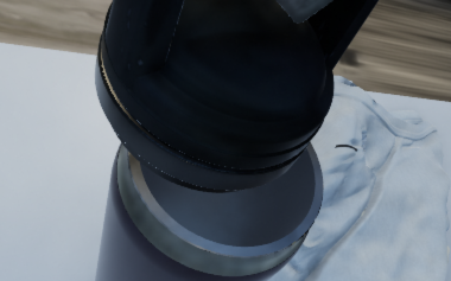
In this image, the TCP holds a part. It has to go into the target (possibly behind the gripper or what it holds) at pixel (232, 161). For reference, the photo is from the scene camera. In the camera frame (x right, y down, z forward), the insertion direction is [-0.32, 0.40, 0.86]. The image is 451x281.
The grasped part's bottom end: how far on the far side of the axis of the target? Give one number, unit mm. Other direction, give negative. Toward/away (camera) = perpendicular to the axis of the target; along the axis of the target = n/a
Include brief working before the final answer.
Lower end at (200, 111), target at (232, 161)
Gap along the axis ≈ 7.1 mm
Pushed straight in, it lands at (196, 123)
Its miss has a component of 18.1 px away from the camera
Scale that way ≈ 2.05 px/mm
Offset = 18.1 / 2.05 = 8.8 mm
Final answer: 8.8
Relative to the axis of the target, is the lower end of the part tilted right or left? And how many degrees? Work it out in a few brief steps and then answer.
Lower end at (200, 111)
30 mm back along its center line: (230, 49)
If it were straight, that would be at (224, 50)
The difference has a component of 4.2 px right
At about 3.24 px/mm, that's 4.2 / 3.24 = 1.3 mm
Its top leans asin(1.3 / 30) = 2° that way, so its lower end points left
Final answer: 2° left
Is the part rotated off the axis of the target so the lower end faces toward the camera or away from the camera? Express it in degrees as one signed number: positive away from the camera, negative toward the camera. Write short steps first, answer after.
If it were straight, the part would be seen about 42° from end-on
It's seen about 45° from end-on
Its top leans 45 - 42 = 3° away from the camera, so its lower end points toward the camera
Final answer: -3
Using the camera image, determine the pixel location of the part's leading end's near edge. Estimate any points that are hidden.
(165, 179)
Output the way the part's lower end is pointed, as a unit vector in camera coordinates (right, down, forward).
[-0.37, 0.42, 0.83]
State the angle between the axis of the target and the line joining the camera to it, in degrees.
38
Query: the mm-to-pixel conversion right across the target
2.6
